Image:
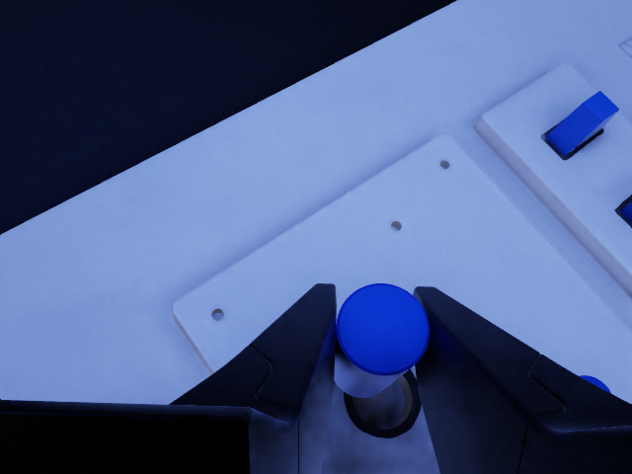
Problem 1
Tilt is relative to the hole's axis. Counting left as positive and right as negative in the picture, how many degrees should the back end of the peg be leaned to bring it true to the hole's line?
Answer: -9°
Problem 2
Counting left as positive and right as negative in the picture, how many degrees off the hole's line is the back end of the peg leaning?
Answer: 9°
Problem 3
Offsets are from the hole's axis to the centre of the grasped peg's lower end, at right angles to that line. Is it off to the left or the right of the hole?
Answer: left
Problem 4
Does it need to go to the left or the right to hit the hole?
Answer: right
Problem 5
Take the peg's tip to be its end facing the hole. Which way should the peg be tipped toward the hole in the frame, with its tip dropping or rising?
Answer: dropping
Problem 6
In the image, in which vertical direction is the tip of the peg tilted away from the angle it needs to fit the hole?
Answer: Up
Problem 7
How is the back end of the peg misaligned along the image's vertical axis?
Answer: Tilted down
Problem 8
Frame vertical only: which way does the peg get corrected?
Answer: Toward the bottom
